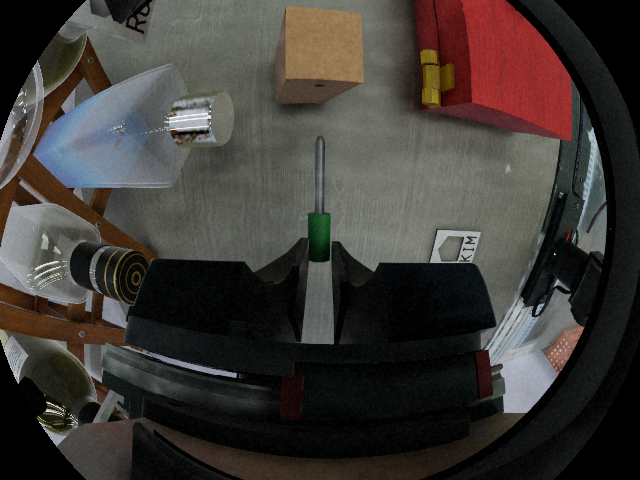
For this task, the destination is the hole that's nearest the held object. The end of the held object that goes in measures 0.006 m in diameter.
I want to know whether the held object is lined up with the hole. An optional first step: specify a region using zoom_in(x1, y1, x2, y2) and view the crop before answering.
zoom_in(240, 70, 360, 190)
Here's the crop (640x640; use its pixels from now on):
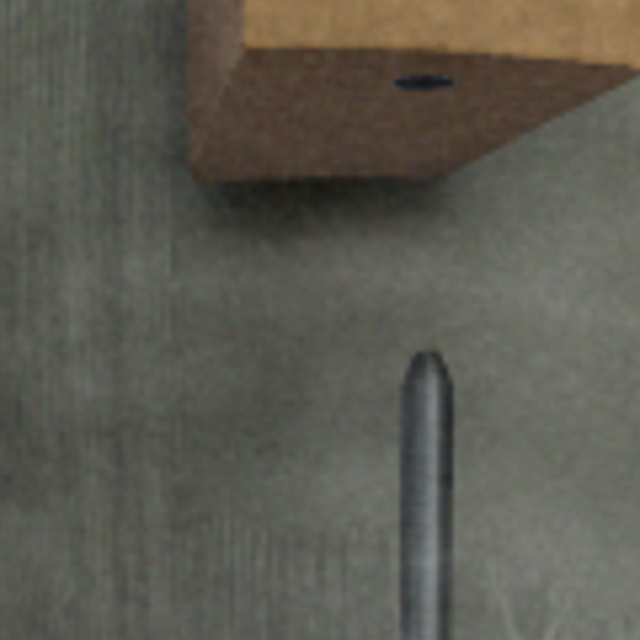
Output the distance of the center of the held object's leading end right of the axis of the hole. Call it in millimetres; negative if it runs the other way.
0.0
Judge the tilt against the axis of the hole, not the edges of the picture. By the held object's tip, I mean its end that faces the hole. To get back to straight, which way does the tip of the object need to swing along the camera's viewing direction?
Toward the camera
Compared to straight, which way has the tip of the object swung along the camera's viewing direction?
Away from the camera
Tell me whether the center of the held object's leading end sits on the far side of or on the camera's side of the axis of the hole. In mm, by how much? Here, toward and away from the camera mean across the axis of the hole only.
Hard to tell from this view: probably between 1.0 mm to the camera's side and 11.0 mm to the far side. A closer look or another angle would help.
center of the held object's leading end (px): (427, 351)
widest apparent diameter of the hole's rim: 62 px
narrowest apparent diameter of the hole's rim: 13 px
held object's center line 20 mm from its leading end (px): (426, 521)
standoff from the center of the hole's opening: 32.2 mm
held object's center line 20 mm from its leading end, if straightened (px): (430, 520)
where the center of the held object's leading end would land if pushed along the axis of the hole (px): (423, 83)
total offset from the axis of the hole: 0.3 mm
